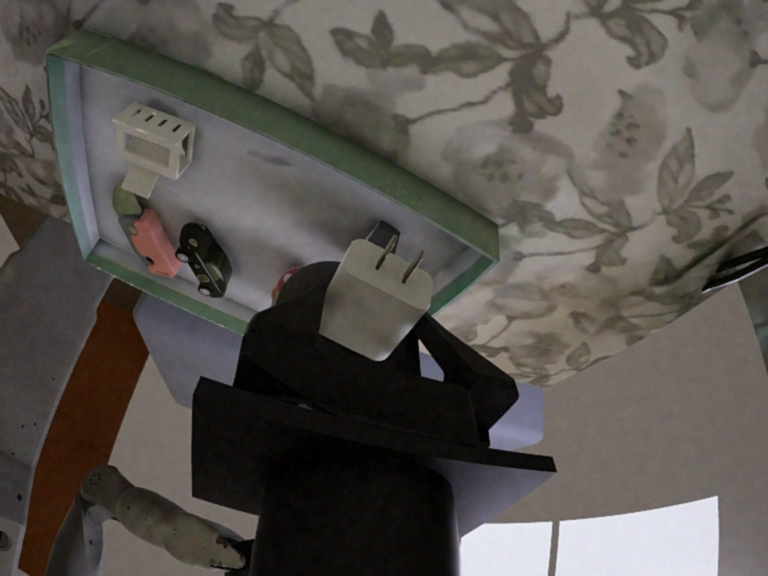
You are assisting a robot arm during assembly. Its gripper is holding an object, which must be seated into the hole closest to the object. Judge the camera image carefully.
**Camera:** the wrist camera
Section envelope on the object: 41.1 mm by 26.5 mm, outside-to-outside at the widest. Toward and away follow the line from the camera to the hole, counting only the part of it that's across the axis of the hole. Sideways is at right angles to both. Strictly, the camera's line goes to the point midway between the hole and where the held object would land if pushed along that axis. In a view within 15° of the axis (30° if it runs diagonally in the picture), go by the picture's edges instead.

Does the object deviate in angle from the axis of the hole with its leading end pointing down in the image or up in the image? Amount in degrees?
Down, 11.0 degrees
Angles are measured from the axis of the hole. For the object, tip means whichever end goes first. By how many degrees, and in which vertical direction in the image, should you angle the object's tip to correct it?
11.0° up
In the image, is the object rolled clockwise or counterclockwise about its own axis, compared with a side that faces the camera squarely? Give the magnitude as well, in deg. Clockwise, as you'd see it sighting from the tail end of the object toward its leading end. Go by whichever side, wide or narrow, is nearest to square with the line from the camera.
Counterclockwise, 10.0 degrees
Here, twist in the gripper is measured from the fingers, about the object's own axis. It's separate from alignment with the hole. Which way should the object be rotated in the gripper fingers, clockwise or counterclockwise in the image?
Counterclockwise
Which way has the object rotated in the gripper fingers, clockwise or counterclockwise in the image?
Clockwise
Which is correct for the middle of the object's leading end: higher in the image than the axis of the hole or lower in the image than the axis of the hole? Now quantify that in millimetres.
Lower, 3.7 mm
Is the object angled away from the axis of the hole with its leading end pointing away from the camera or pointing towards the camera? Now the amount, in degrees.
Towards, 8.1 degrees
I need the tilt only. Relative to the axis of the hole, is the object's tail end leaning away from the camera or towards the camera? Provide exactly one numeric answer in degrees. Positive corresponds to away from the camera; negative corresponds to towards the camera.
+8.1
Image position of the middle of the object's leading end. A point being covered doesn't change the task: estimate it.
[353, 328]
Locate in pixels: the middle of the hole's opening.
[346, 325]
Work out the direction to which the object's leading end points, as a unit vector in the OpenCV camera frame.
[-0.43, 0.64, 0.64]
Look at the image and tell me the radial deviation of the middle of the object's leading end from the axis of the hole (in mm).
4.3 mm
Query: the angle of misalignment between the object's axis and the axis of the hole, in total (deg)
13.6 degrees
